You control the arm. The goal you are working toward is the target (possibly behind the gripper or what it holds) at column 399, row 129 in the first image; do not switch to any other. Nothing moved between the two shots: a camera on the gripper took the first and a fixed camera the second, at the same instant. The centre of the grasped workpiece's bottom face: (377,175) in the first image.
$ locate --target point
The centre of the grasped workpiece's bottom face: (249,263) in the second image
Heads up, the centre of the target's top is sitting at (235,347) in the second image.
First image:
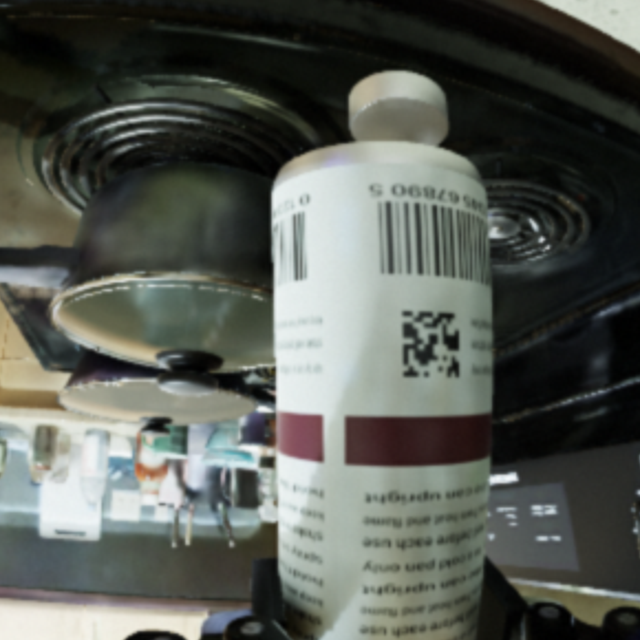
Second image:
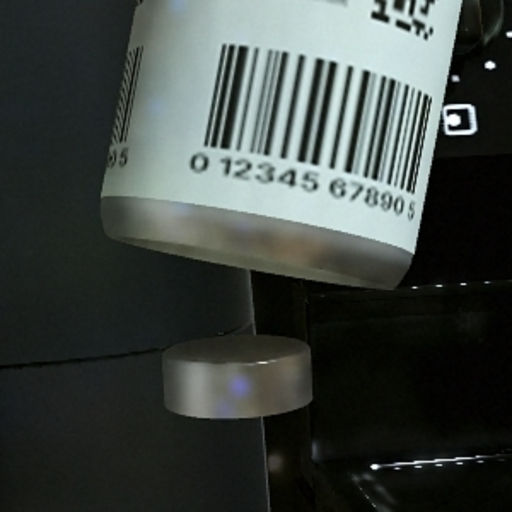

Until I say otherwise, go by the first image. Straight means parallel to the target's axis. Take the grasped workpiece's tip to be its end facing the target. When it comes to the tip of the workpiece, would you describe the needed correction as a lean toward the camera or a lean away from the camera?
Away
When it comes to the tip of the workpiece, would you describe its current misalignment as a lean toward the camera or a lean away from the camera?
Toward
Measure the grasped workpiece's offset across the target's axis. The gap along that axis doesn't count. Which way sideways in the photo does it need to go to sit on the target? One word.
right
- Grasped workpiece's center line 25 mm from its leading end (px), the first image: (382,271)
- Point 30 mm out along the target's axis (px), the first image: (405,225)
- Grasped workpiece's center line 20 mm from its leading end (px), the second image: (271,146)
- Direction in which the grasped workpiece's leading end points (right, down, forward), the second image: [-0.18, 0.98, 0.02]
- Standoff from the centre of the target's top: 15.2 mm
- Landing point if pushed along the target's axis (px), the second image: (253,352)
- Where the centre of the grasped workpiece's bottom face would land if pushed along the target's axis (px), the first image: (375,129)
